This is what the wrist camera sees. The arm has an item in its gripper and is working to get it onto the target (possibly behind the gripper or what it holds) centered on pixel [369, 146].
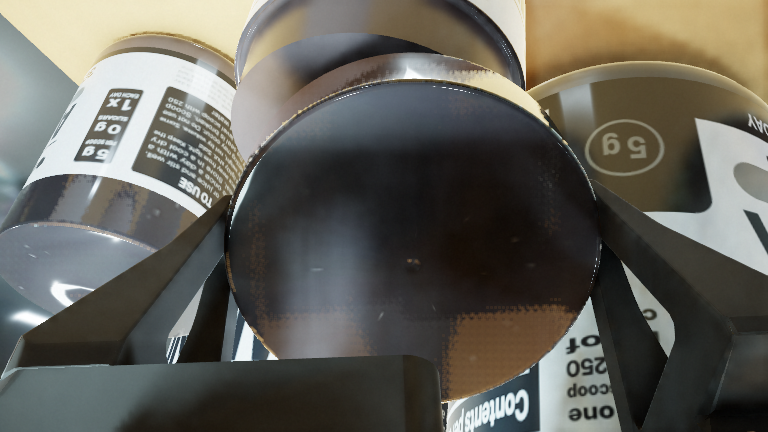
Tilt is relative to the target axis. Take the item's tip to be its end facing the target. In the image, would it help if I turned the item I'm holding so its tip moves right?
Yes
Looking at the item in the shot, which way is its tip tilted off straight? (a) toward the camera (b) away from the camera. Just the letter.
b
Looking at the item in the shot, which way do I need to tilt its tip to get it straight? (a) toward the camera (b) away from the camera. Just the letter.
a
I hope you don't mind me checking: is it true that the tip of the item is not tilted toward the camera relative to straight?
Yes
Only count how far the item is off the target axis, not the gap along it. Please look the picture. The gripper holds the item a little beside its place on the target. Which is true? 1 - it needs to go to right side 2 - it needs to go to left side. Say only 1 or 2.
2
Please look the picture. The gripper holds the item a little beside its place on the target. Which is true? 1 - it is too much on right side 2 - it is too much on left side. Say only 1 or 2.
1
